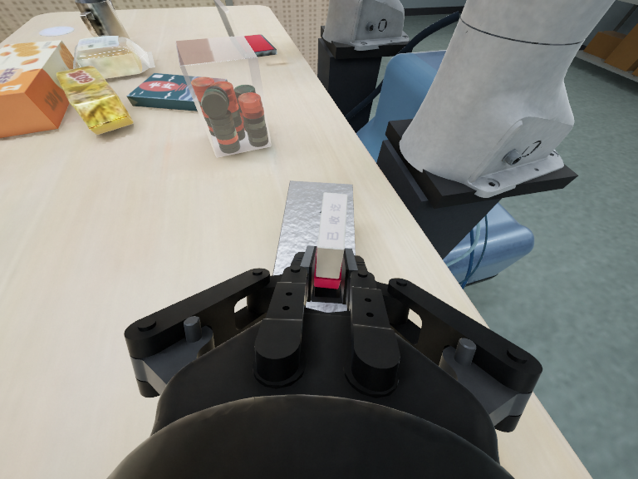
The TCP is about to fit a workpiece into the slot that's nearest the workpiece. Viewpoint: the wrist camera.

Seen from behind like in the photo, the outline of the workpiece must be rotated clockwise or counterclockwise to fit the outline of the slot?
counterclockwise
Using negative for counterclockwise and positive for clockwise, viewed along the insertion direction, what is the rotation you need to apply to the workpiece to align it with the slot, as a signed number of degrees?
-2.7°
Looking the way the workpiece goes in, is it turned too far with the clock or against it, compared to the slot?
With it
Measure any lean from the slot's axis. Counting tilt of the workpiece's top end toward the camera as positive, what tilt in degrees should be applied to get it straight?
-8.5°
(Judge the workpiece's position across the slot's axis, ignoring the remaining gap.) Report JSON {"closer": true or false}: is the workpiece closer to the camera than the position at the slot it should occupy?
{"closer": false}
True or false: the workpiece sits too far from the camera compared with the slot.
True
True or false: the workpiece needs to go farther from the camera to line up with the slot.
False
